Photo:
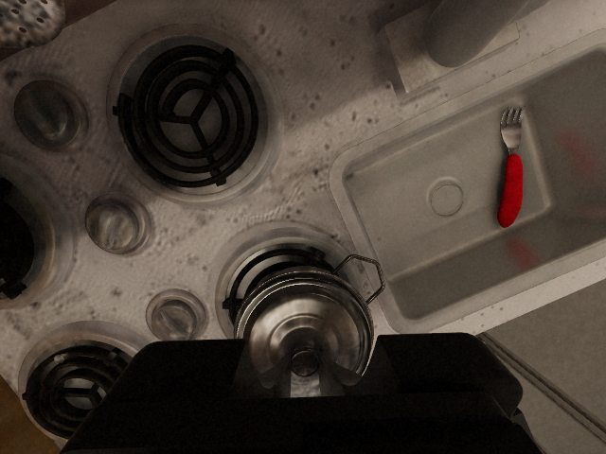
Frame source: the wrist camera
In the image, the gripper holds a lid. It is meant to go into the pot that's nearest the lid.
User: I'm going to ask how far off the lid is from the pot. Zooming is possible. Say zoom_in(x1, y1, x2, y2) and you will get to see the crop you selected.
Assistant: zoom_in(190, 214, 430, 454)
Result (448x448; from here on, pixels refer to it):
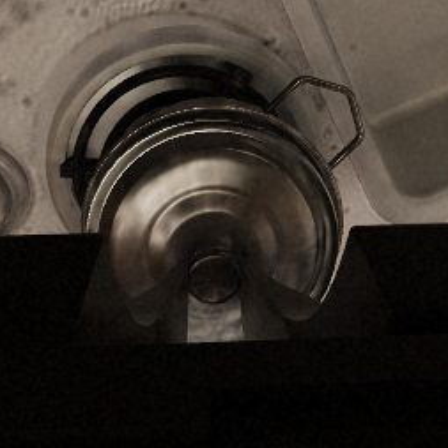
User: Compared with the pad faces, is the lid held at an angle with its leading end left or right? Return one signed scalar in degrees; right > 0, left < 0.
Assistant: 0
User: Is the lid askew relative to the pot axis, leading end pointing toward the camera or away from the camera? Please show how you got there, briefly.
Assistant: Leading end at [212, 241]
20 mm back along its center line: [213, 277]
If it were straight, that would be at [214, 282]
The difference has a component of 5.3 px toward the camera
At about 2.8 px/mm, that's 5.3 / 2.8 = 1.9 mm
Its rear end leans asin(1.9 / 20) = 5° that way, so its leading end points away from the camera
Answer: away
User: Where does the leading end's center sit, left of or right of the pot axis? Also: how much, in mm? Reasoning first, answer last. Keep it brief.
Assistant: Leading end at [212, 241], pot at [213, 229]
Gap along the axis ≈ 7.4 mm
Pushed straight in, it lands at [211, 228]
Its miss has a component of 1.1 px left
Scale that way ≈ 2.64 px/mm
Offset = 1.1 / 2.64 = 0.4 mm
Answer: left, 0.4 mm
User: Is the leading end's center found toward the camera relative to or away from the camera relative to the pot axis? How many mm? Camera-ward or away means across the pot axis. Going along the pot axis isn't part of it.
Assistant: toward, 0.8 mm
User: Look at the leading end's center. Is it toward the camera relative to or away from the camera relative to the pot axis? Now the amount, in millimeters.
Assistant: toward, 0.8 mm
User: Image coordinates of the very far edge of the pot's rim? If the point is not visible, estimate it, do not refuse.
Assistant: [217, 338]
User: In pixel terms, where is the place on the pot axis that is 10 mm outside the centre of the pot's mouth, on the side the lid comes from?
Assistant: [213, 247]
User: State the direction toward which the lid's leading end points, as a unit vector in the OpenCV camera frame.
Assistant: [-0.02, -0.07, 1.00]
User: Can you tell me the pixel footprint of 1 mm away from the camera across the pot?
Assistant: 2.4
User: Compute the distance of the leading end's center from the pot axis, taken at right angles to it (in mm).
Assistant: 0.9 mm
